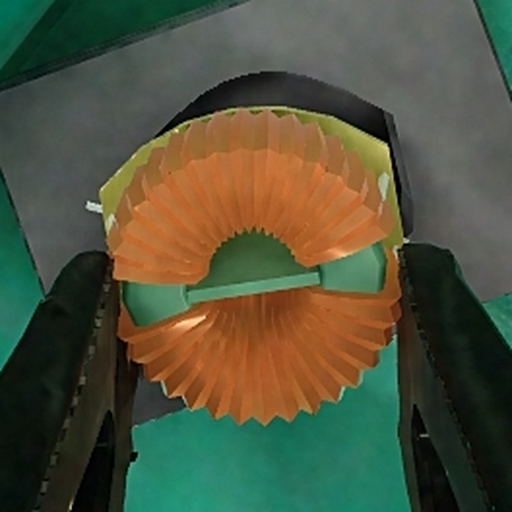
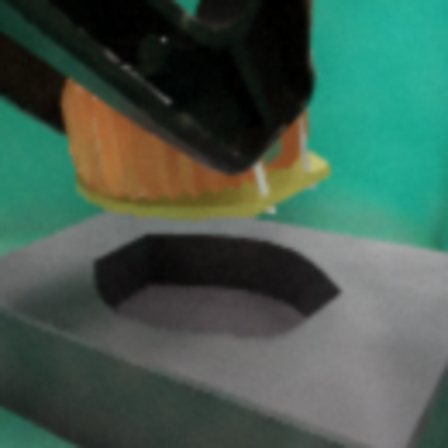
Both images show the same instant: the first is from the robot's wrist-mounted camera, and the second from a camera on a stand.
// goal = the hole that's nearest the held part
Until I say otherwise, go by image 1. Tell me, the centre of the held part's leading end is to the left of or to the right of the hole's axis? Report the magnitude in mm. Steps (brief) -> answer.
Leading end at [250, 227], hole at [273, 193]
Gap along the axis ≈ 13.2 mm
Pushed straight in, it lands at [249, 195]
Its miss has a component of 24.7 px to the left
Scale that way ≈ 7.85 px/mm
Offset = 24.7 / 7.85 = 3.1 mm
So: 3.1 mm left

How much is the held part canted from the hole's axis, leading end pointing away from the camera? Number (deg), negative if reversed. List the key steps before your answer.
Leading end at [250, 227]
10 mm back along its center line: [249, 265]
If it were straight, that would be at [252, 257]
The difference has a component of 8.4 px further from the camera
At about 9.72 px/mm, that's 8.4 / 9.72 = 0.9 mm
Its rear end leans asin(0.9 / 10) = 5° that way, so its leading end points nearer to the camera
So: -5

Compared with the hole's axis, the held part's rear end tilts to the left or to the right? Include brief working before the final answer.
Leading end at [250, 227]
10 mm back along its center line: [249, 265]
If it were straight, that would be at [252, 257]
The difference has a component of 2.9 px to the left
At about 9.71 px/mm, that's 2.9 / 9.71 = 0.3 mm
Its rear end leans asin(0.3 / 10) = 2° that way, so its leading end points to the right
So: left

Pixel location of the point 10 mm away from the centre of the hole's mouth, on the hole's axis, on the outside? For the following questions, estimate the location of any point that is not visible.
[277, 217]

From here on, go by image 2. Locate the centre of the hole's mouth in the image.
[207, 275]

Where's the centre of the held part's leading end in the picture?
[190, 180]

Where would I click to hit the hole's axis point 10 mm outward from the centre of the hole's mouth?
[206, 207]

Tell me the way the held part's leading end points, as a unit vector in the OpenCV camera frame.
[0.14, 0.89, 0.43]

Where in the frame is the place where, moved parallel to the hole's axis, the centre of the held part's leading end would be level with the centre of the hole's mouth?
[193, 269]

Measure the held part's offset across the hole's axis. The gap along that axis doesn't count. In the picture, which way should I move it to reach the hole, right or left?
right
